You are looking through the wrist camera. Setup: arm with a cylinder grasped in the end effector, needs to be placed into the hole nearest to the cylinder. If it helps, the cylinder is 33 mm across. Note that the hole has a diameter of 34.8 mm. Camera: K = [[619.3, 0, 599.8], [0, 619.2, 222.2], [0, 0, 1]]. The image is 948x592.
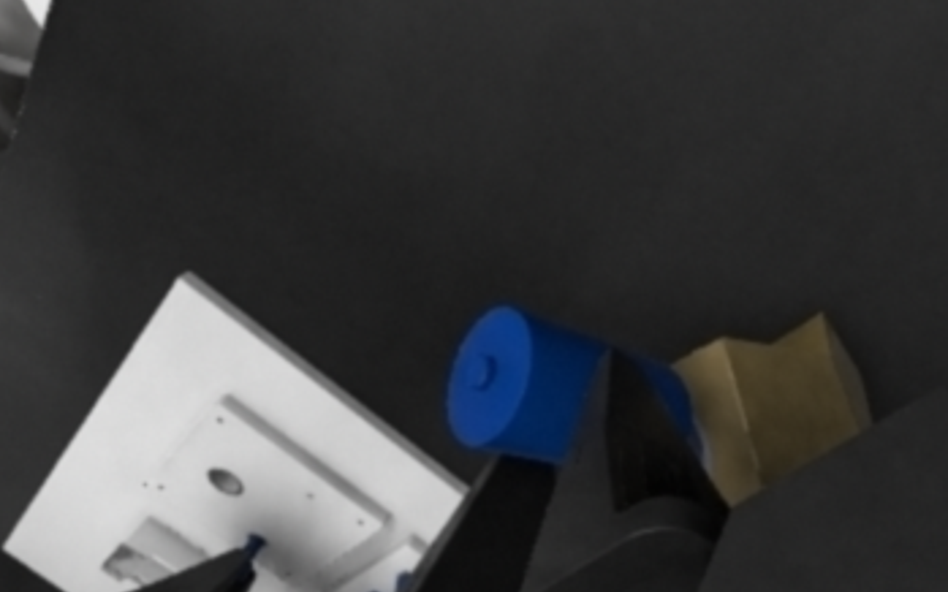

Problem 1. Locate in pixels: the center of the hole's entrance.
(662, 463)
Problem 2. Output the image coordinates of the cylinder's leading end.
(648, 418)
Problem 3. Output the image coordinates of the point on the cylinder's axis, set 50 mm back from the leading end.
(513, 381)
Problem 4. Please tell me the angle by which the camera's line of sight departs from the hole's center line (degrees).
46°
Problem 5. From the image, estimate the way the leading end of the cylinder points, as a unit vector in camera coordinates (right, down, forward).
[0.71, 0.38, 0.60]
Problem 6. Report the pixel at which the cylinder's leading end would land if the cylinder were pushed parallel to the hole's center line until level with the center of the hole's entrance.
(668, 419)
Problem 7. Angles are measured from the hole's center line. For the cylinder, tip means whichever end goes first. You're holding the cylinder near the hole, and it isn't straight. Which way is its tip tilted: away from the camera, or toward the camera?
away
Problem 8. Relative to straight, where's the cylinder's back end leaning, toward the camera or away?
It's leaning toward the camera.
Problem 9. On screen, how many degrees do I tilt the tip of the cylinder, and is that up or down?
8°, up
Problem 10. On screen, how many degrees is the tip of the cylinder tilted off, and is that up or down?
8°, down
